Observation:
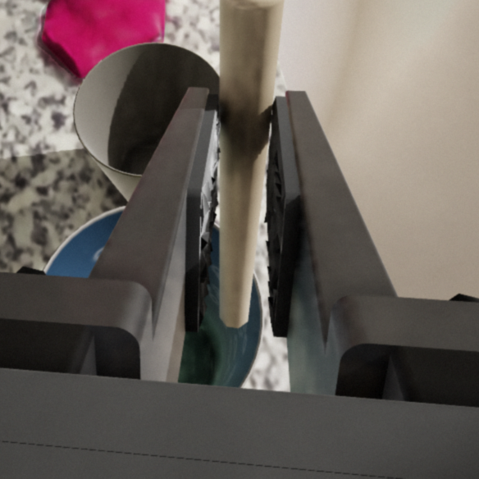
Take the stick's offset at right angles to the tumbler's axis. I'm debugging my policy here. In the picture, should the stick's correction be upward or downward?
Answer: Upward

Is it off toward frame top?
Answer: No

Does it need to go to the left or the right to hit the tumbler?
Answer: left

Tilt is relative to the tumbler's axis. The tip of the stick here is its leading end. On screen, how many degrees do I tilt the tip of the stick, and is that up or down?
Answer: 8°, up

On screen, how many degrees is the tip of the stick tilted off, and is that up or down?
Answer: 8°, down
